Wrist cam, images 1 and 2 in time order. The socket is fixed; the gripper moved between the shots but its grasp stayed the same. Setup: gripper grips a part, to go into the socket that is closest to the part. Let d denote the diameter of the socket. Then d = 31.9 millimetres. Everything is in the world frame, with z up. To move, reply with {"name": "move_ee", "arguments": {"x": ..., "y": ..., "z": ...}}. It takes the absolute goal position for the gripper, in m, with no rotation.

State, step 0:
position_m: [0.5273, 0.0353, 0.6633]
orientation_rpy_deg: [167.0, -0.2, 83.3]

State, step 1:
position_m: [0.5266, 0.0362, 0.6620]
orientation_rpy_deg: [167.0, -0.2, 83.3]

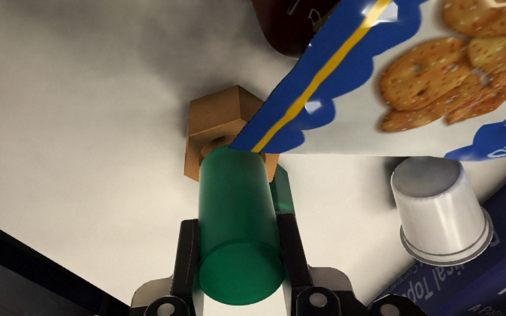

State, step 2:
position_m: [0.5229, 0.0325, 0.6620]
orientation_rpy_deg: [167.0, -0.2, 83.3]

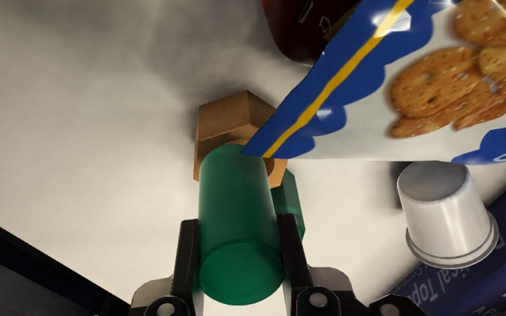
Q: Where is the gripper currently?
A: [0.5229, 0.0325, 0.6620]
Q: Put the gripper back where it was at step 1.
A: {"name": "move_ee", "arguments": {"x": 0.5266, "y": 0.0362, "z": 0.6620}}
